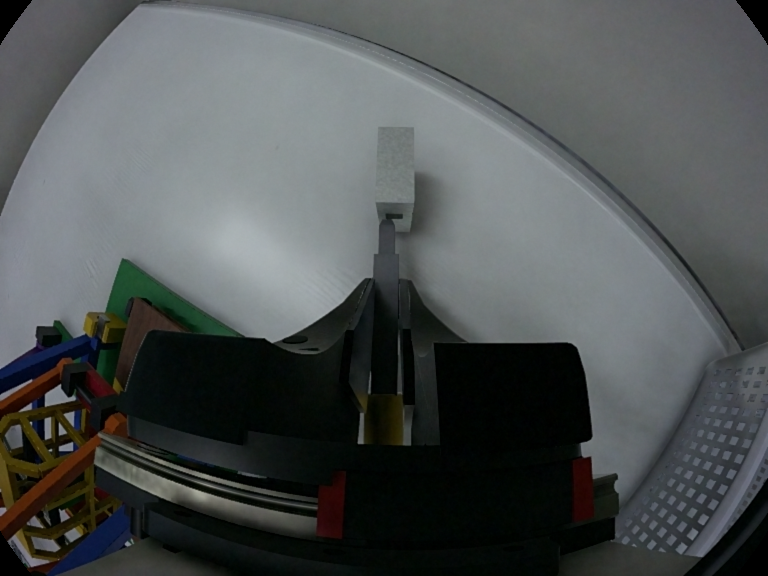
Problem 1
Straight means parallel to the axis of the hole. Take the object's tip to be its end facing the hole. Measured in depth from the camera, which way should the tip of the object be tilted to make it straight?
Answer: Toward the camera

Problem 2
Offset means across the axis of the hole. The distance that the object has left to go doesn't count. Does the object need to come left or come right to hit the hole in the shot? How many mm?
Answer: Right, 3 mm

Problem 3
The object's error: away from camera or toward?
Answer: Away from the camera.
